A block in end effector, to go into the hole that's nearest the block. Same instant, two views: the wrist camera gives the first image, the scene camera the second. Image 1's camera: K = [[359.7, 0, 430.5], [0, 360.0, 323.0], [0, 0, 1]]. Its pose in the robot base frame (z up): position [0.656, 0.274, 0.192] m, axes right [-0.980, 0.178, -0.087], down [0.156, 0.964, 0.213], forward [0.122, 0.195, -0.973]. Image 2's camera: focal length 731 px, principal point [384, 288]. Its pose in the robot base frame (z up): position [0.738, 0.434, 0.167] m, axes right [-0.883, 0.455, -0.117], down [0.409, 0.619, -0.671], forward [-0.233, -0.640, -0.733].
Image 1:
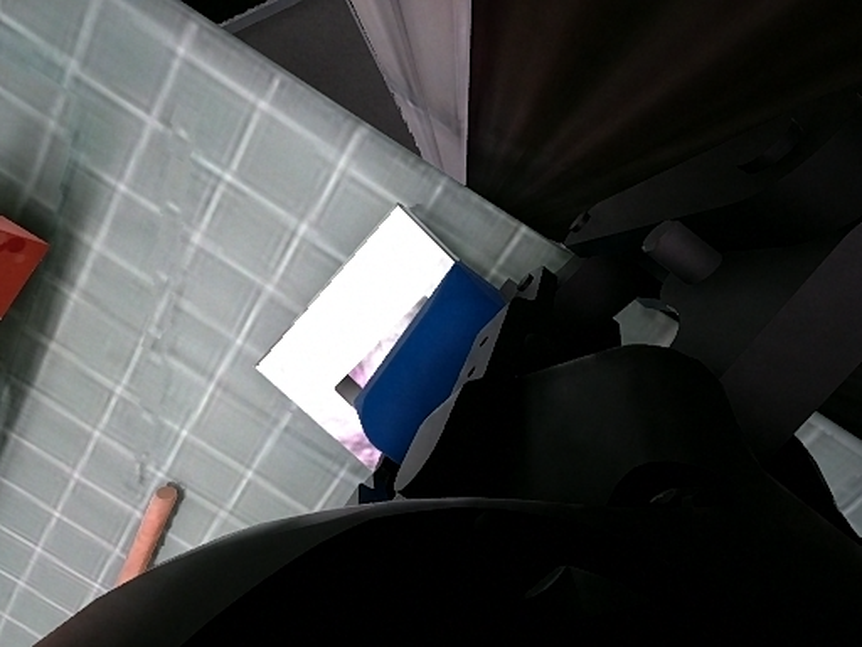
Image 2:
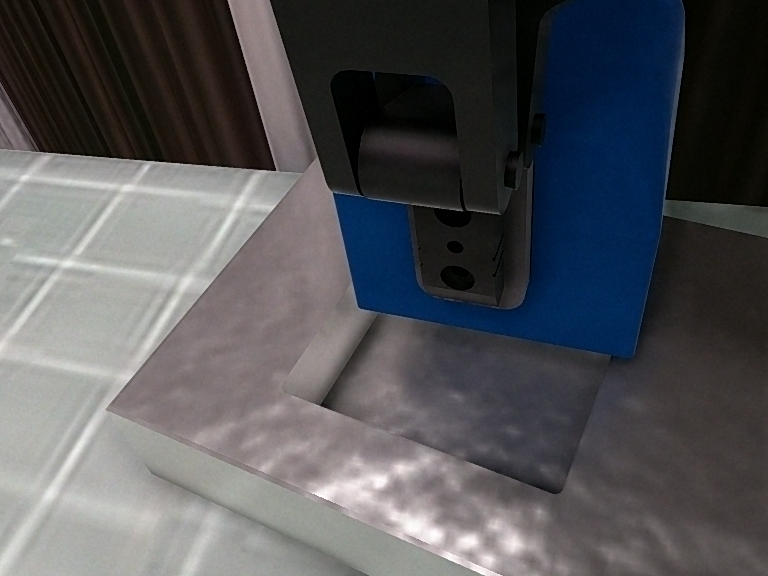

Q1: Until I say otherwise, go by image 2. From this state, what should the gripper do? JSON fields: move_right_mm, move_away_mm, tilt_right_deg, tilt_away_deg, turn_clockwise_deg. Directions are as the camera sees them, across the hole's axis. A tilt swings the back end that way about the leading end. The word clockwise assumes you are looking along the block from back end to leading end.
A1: {"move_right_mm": -12.2, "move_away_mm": -24.5, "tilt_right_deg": 0, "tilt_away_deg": 0, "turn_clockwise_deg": 8}
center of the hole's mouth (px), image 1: [427, 390]
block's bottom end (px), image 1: [471, 359]
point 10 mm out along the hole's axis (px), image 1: [424, 399]
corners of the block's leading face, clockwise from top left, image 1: [457, 258], [574, 346], [484, 449], [374, 371]
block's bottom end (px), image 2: [516, 236]
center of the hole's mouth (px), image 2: [467, 326]
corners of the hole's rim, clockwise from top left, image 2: [402, 207], [643, 266], [560, 496], [278, 390]
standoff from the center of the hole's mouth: 5.5 mm
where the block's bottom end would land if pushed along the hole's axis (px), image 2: [516, 251]
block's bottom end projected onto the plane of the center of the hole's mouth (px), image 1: [471, 355]
